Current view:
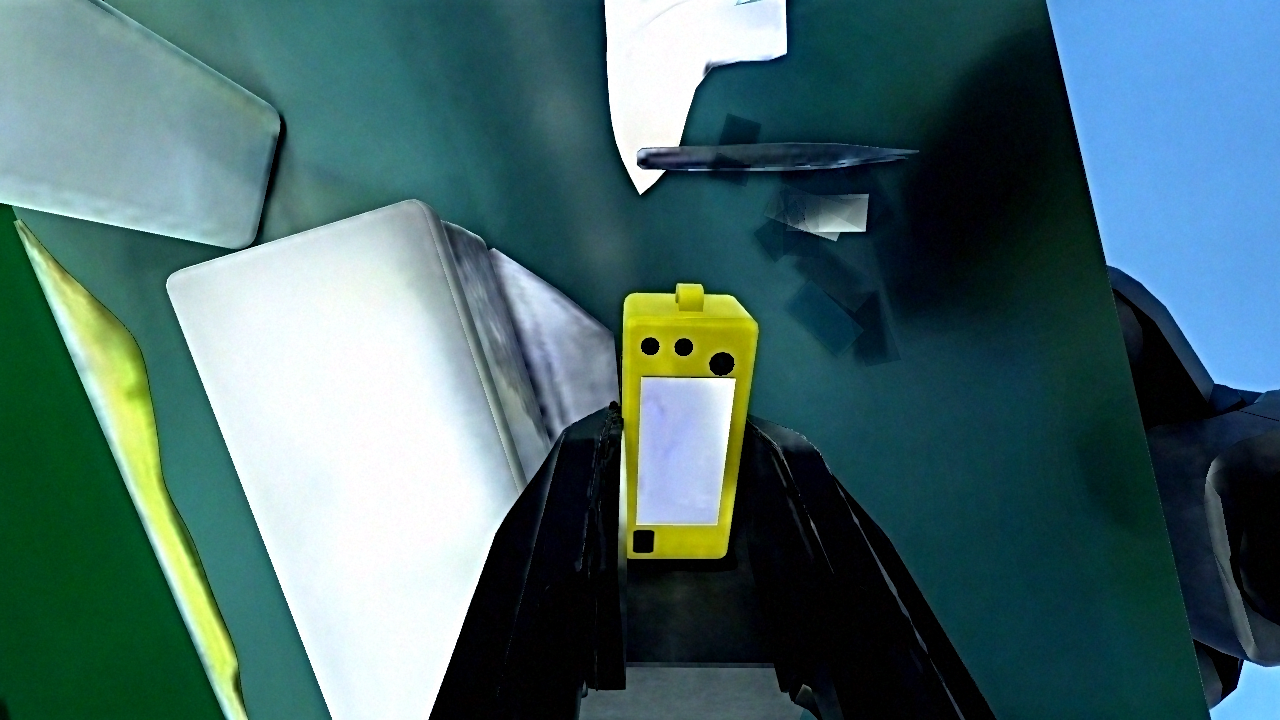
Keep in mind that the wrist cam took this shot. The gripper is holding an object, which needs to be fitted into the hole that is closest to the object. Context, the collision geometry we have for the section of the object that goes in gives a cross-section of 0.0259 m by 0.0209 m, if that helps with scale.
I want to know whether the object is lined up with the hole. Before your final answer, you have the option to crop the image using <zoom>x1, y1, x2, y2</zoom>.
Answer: <zoom>480, 170, 900, 590</zoom>
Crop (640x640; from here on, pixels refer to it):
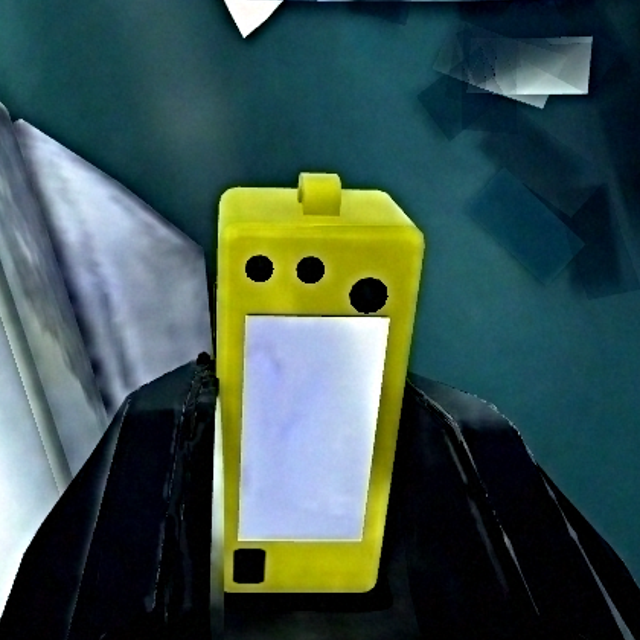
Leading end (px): (289, 549)
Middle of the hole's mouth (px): (300, 550)
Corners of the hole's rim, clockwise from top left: (220, 499), (369, 501), (395, 612), (216, 610)
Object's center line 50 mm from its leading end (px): (309, 277)
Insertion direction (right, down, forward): [-0.03, 0.89, 0.46]
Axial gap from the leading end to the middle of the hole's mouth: 2.4 mm
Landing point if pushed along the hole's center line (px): (288, 559)
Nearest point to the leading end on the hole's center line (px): (301, 541)
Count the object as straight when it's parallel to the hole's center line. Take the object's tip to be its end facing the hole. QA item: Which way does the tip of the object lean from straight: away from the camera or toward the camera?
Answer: The tip leans 4.7° toward the camera.
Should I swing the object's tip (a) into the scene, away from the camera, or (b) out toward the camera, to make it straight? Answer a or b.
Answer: a
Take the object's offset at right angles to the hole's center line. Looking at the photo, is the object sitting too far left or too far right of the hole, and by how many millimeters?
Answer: Too far left, 1.8 mm
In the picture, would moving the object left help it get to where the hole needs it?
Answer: No
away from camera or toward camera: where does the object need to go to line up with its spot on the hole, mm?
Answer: away from camera, 2.1 mm
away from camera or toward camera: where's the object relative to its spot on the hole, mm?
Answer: toward camera, 2.1 mm
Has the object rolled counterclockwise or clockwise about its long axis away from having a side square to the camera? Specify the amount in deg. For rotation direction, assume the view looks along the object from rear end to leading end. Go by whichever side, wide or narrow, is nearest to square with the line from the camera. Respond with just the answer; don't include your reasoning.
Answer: Counterclockwise, 8.2°
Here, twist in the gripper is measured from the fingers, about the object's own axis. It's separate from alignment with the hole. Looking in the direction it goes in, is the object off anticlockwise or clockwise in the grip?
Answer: anticlockwise
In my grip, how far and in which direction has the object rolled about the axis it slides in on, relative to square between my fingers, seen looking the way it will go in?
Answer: 2.4° counterclockwise
